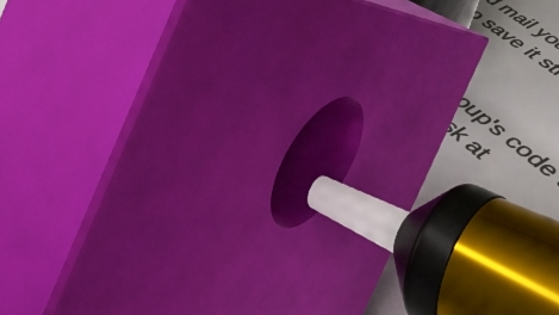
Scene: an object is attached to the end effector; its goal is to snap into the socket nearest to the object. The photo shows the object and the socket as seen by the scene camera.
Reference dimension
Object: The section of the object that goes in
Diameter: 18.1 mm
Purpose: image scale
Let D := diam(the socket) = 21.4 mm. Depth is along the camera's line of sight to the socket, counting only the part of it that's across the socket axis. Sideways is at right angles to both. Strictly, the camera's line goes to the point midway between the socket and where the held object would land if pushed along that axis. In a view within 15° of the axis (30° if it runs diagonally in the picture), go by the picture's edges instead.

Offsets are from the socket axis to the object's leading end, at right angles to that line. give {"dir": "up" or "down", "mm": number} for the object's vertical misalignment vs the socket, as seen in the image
{"dir": "down", "mm": 4}
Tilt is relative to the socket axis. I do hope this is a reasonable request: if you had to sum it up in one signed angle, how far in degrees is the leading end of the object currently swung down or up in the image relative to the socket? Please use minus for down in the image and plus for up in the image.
-6°
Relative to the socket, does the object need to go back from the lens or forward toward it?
Back from the lens, 2 mm.
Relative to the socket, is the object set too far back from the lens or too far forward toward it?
Too far forward toward the lens, 2 mm.
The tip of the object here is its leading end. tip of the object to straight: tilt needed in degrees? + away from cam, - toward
-7°
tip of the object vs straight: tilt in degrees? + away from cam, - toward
+7°
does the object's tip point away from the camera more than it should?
yes
